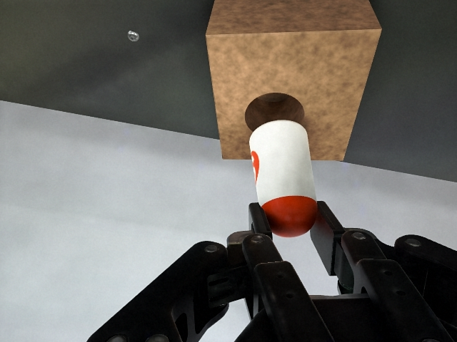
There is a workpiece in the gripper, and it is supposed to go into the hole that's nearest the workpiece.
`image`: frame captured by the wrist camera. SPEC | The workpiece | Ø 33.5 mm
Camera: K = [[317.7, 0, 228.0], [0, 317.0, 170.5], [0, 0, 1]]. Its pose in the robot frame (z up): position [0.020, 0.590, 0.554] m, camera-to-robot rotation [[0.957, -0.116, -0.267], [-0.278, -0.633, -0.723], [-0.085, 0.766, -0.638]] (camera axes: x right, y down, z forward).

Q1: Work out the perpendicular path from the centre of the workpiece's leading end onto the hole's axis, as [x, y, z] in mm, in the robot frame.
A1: [-0.3, 9.2, 0.0]
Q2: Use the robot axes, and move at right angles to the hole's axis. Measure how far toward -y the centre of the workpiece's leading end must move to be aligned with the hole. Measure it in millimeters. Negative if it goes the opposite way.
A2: -9.2
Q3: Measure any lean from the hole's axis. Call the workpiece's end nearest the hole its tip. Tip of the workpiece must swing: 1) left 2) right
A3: 2
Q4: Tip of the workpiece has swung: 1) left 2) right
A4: 1
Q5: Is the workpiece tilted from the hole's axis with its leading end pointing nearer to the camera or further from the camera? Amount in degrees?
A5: Nearer, 9°
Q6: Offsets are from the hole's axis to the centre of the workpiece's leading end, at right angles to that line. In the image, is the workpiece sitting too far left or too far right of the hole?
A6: Right
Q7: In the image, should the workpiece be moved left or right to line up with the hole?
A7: Left
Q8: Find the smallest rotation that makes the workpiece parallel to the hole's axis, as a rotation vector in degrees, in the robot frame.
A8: [-10, -4, 0]
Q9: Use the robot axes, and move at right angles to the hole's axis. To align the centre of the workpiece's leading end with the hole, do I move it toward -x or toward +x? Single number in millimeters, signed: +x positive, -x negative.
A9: -0.3
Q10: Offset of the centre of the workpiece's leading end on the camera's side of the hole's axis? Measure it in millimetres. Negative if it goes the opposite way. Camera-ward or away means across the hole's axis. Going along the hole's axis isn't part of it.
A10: -9.0
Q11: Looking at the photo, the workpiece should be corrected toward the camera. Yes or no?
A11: Yes
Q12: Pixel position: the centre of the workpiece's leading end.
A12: x=277, y=136
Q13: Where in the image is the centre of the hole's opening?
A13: x=274, y=117
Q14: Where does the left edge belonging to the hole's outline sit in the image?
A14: x=244, y=118
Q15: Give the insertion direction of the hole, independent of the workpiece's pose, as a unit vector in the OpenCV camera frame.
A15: [0.09, -0.77, 0.64]
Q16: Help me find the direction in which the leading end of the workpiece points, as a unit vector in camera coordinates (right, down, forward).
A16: [-0.04, -0.85, 0.52]
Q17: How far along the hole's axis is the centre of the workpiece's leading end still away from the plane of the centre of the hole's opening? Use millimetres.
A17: 6.8 mm
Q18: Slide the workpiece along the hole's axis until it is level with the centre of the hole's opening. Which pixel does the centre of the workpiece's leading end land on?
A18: x=277, y=128
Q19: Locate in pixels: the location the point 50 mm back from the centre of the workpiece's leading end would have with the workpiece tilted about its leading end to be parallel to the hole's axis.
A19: x=278, y=207
